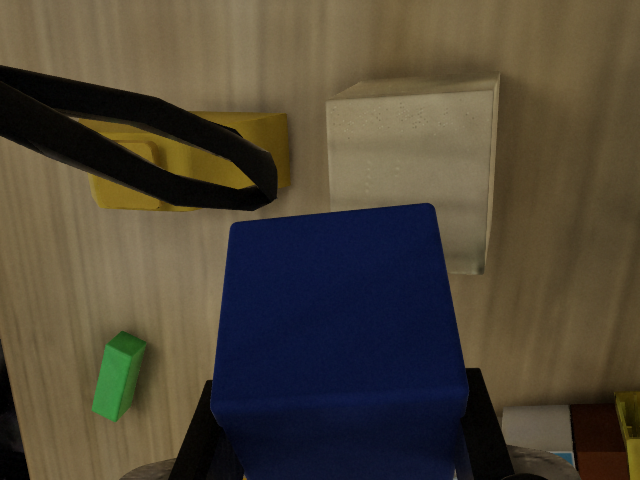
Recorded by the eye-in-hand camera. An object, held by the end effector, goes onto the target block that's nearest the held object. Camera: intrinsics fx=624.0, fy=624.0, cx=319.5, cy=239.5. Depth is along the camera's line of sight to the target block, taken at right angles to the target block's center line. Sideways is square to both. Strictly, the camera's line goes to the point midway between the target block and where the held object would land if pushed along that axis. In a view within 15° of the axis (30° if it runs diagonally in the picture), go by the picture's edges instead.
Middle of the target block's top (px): [405, 189]
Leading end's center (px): [337, 272]
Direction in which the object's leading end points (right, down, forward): [0.00, -0.76, 0.65]
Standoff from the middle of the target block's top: 46.4 mm
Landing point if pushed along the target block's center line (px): [371, 216]
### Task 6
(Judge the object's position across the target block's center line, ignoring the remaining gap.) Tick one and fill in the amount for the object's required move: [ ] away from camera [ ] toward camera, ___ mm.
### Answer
Toward camera, 14.2 mm
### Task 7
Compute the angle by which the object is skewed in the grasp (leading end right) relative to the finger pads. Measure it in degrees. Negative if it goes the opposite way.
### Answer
0
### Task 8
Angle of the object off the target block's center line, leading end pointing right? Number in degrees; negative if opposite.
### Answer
-24
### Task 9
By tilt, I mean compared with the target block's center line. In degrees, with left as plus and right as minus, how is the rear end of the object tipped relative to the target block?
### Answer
-24°
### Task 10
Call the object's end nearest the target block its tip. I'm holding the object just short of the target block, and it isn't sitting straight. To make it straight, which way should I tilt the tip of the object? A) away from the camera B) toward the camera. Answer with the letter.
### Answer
A
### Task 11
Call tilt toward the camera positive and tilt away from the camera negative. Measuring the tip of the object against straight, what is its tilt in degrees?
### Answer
+19°
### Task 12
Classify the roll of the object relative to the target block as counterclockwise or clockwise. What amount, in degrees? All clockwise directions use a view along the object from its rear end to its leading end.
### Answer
1° clockwise
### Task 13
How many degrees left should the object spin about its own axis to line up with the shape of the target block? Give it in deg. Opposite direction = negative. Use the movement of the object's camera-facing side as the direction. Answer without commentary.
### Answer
1
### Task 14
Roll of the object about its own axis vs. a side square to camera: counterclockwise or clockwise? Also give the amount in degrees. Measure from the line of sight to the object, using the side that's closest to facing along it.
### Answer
4° counterclockwise
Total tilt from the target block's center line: 31°
